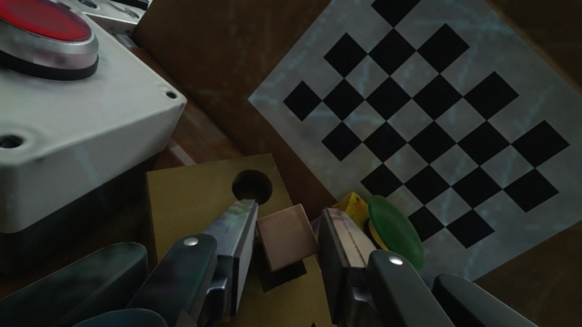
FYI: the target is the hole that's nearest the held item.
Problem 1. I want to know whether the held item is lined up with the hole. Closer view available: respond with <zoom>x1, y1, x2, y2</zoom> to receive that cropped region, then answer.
<zoom>200, 170, 340, 310</zoom>
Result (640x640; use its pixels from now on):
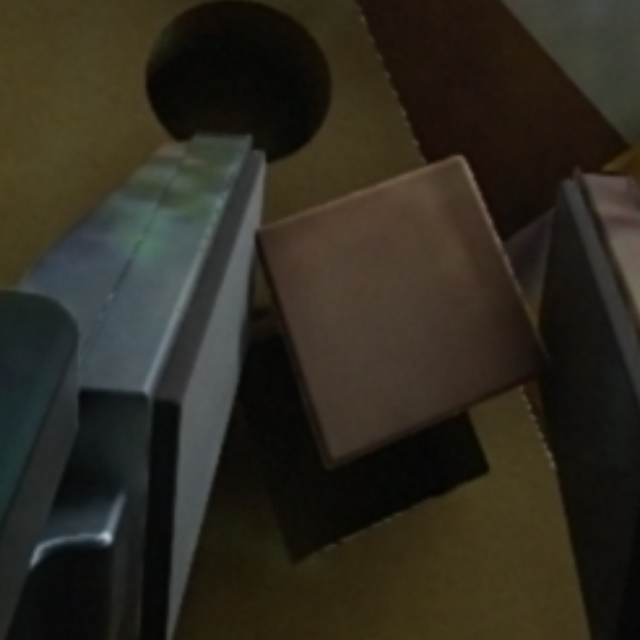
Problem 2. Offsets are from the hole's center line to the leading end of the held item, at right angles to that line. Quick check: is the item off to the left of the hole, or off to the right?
It's off to the right.
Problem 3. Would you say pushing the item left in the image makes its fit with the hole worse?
No
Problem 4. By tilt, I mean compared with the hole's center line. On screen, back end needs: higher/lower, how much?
Higher, 8°
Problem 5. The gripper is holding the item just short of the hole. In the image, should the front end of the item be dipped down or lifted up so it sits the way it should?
down
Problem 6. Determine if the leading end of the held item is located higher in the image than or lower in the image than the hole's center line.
Higher
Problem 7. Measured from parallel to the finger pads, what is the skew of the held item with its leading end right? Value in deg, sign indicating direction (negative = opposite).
-1
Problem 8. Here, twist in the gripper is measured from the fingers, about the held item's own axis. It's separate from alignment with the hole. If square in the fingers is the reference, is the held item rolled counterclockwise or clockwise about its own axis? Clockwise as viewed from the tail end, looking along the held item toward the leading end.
Counterclockwise
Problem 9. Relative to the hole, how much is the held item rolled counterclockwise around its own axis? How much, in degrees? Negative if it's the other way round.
0
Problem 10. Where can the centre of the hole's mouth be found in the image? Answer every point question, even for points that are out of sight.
[356, 403]
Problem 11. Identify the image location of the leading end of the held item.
[385, 329]
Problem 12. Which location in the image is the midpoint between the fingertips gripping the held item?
[403, 239]
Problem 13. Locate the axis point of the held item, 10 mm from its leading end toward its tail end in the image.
[392, 315]
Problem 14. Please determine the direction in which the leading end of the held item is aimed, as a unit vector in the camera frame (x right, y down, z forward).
[-0.09, 0.45, 0.89]
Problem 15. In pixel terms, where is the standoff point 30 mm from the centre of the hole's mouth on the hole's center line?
[463, 322]
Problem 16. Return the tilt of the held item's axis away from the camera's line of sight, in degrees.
8
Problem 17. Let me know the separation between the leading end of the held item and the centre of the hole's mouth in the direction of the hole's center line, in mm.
3.9
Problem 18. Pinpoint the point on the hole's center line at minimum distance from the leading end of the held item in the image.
[367, 394]
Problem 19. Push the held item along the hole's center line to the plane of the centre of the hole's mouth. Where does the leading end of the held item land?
[374, 339]
